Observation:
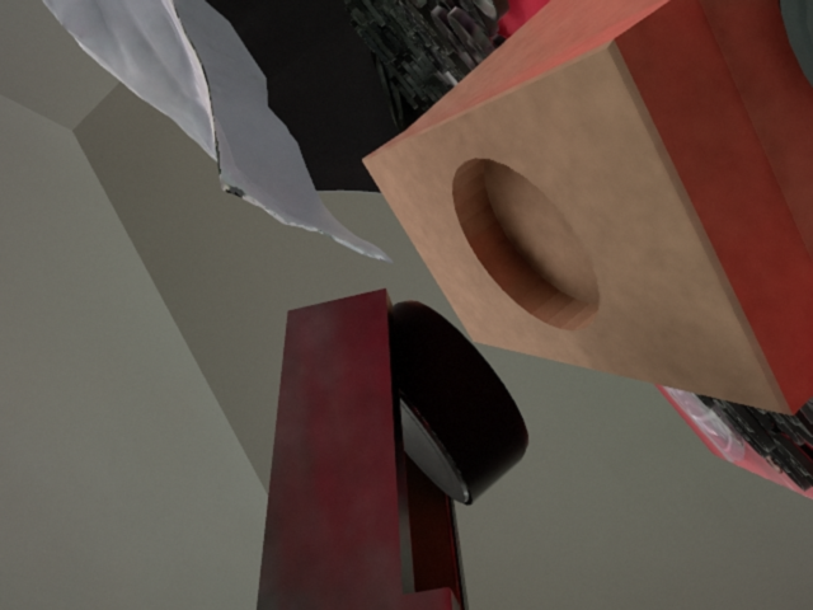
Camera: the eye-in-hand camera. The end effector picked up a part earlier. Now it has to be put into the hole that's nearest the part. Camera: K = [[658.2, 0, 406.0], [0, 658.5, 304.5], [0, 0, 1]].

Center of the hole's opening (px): (519, 248)
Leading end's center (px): (462, 376)
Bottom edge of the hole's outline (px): (585, 328)
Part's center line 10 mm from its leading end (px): (418, 411)
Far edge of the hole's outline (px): (490, 276)
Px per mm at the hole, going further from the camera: 2.5
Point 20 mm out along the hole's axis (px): (436, 311)
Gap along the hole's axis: 22.5 mm
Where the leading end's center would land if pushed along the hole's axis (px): (552, 302)
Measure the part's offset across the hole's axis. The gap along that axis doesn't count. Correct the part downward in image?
No
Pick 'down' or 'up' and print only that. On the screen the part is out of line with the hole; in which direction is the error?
down
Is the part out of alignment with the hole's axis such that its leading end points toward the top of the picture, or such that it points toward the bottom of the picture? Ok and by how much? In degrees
0°
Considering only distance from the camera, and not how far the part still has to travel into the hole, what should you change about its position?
Move it closer to the camera
